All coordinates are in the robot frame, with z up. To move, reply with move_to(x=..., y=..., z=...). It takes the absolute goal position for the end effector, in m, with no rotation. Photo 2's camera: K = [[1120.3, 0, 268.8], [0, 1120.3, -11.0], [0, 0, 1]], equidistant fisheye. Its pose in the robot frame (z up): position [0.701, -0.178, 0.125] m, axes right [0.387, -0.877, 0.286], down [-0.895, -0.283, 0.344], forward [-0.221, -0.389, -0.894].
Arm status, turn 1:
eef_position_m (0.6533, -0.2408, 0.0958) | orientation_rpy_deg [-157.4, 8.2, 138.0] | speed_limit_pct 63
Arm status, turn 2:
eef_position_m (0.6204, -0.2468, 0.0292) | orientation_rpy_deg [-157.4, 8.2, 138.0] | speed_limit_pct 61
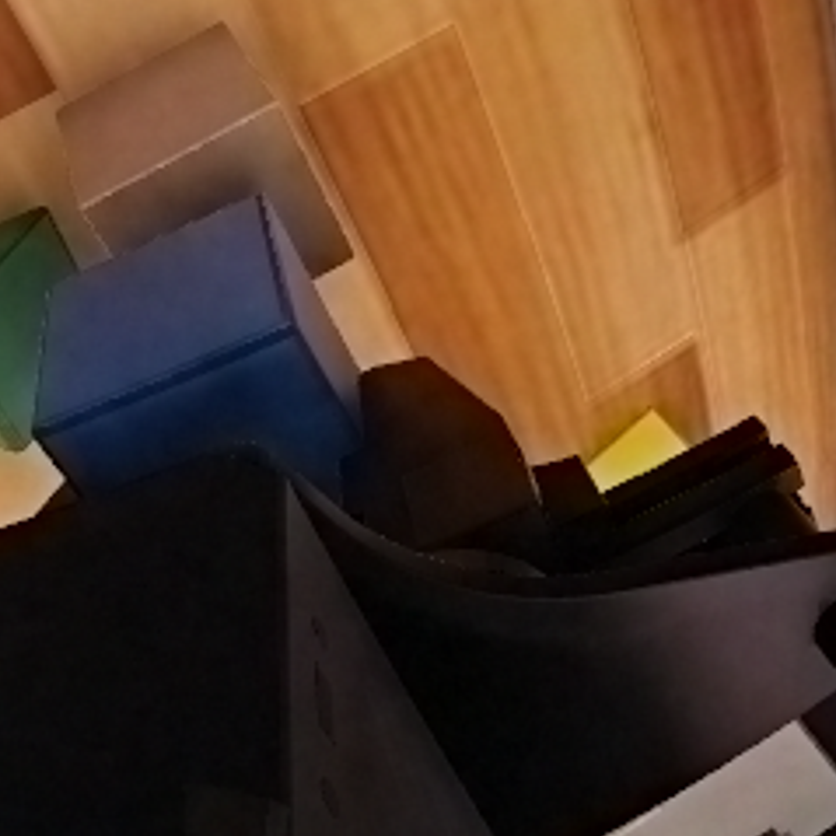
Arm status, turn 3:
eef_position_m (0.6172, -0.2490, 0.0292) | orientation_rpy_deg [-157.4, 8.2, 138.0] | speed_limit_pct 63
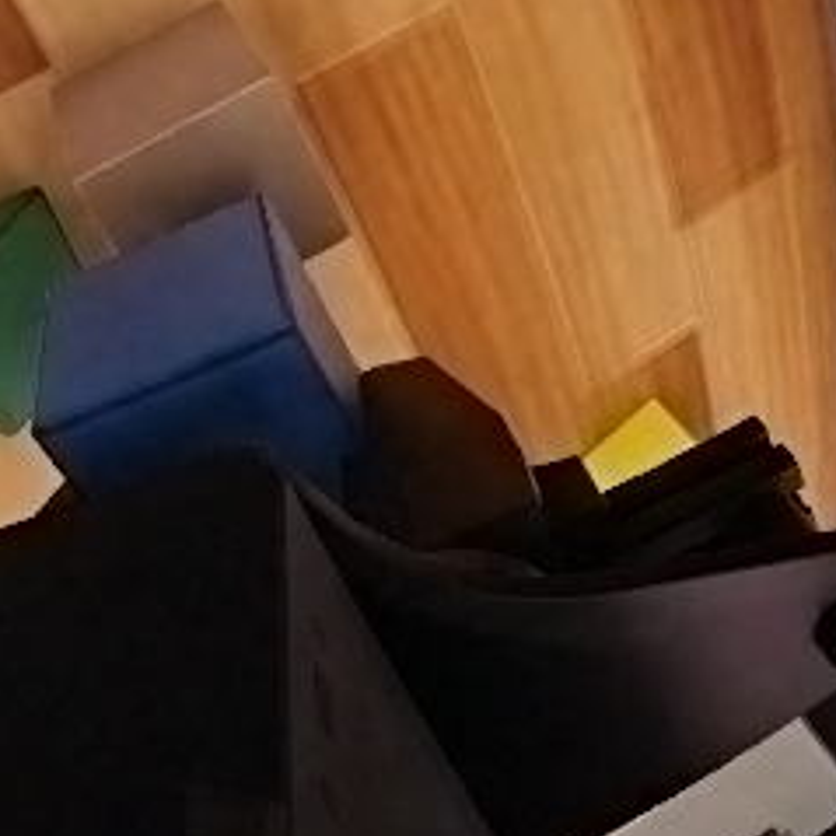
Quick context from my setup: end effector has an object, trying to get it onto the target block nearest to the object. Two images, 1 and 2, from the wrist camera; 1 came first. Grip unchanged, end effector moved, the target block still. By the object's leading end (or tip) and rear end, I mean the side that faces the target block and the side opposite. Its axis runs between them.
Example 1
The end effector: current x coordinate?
0.6172 m
